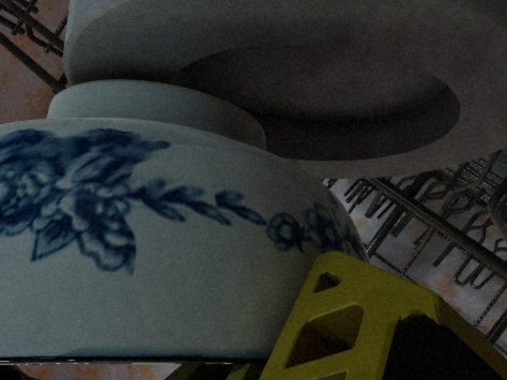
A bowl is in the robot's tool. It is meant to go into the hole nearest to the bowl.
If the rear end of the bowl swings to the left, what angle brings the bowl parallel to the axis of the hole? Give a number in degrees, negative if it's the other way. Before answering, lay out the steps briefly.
Leading end at (163, 125)
50 mm back along its center line: (142, 334)
If it were straight, that would be at (144, 334)
The difference has a component of 1.0 px to the left
At about 4.63 px/mm, that's 1.0 / 4.63 = 0.2 mm
Its rear end leans asin(0.2 / 50) = 0° that way
Final answer: 0
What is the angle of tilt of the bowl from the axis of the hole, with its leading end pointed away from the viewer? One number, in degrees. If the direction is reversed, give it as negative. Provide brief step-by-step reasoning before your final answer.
If it were straight, the bowl would be seen about 70° from end-on
It's seen about 69° from end-on
Its rear end leans 70 - 69 = 1° toward the viewer, so its leading end points away from the viewer
Final answer: 1
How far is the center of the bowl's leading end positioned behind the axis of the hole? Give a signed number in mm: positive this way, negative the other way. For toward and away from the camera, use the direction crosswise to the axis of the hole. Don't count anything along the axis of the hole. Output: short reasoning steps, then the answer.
Leading end at (163, 125), hole at (314, 117)
Gap along the axis ≈ 3.1 mm
Pushed straight in, it lands at (165, 113)
Its miss has a component of 12.2 px away from the viewer
Scale that way ≈ 1.54 px/mm
Offset = 12.2 / 1.54 = 7.9 mm
Final answer: 7.9
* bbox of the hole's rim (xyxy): [165, 44, 460, 160]
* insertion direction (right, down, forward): [0.03, -0.98, 0.17]
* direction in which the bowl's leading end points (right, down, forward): [0.03, -0.98, 0.20]
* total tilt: 1 deg
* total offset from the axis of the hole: 36.5 mm
